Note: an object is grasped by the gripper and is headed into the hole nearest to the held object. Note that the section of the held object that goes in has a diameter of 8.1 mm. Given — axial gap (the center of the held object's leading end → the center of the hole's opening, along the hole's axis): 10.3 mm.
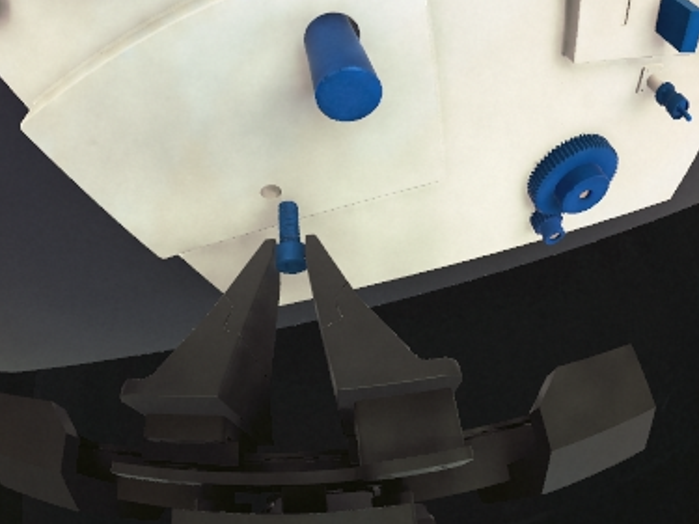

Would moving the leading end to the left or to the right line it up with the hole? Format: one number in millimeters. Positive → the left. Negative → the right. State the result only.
7.0
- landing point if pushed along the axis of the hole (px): (287, 187)
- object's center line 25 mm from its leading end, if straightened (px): (292, 258)
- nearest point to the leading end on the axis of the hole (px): (271, 210)
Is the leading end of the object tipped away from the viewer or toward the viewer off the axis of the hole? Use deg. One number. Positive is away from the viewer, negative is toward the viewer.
-3
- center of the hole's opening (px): (270, 192)
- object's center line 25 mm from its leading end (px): (292, 260)
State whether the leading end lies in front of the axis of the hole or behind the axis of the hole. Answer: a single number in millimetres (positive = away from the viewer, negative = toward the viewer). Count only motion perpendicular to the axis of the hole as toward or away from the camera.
-2.4
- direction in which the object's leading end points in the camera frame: [-0.11, -0.86, 0.50]
